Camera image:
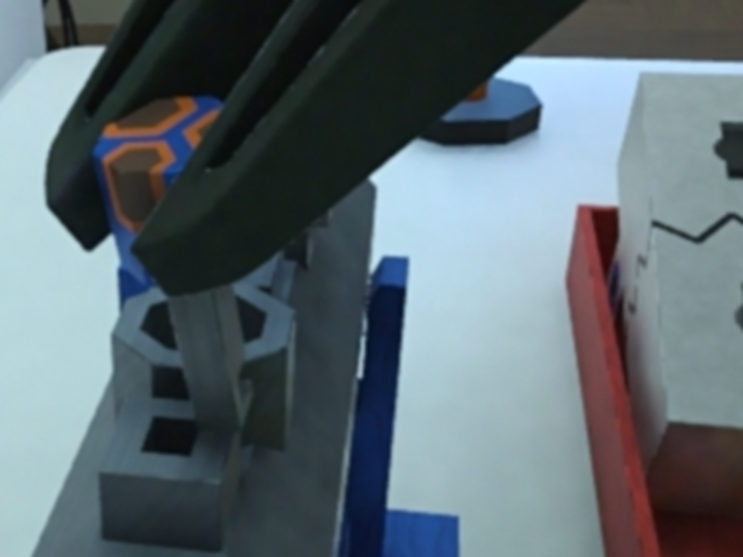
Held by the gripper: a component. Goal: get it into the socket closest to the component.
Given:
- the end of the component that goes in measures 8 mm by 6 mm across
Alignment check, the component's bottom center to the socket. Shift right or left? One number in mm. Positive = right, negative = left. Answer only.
-7
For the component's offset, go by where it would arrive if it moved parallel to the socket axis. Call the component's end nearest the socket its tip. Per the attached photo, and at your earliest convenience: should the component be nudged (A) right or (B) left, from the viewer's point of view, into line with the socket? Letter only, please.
B
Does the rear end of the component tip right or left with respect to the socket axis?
Left
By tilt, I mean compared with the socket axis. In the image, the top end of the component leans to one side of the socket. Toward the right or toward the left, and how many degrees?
Toward the left, 9°
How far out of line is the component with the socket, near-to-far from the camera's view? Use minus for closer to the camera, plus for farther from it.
+3 mm
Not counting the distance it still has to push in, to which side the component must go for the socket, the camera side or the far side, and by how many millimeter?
To the camera side, 3 mm.
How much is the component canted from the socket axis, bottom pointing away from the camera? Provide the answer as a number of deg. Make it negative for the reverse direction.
+8
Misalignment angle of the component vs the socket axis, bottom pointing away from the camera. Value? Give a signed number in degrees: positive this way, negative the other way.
+8
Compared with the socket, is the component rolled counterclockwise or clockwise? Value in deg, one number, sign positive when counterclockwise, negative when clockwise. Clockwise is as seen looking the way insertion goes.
-5
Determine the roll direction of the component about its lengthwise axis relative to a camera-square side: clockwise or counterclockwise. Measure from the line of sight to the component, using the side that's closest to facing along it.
Clockwise
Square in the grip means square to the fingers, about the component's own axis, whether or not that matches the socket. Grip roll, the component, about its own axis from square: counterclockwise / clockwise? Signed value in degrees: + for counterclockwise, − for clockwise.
+35
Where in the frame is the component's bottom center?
(225, 412)
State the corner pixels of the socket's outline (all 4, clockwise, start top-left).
(152, 415), (202, 420), (191, 457), (139, 452)
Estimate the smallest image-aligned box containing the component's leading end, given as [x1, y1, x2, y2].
[196, 391, 253, 434]
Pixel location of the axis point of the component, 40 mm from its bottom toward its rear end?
(170, 148)
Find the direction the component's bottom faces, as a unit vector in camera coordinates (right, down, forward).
[0.22, 0.75, 0.62]
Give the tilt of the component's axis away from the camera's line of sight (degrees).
49°
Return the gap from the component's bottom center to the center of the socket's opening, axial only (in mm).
2 mm
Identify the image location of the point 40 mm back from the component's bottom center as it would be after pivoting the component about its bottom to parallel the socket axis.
(227, 122)
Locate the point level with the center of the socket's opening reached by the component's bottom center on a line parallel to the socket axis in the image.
(225, 423)
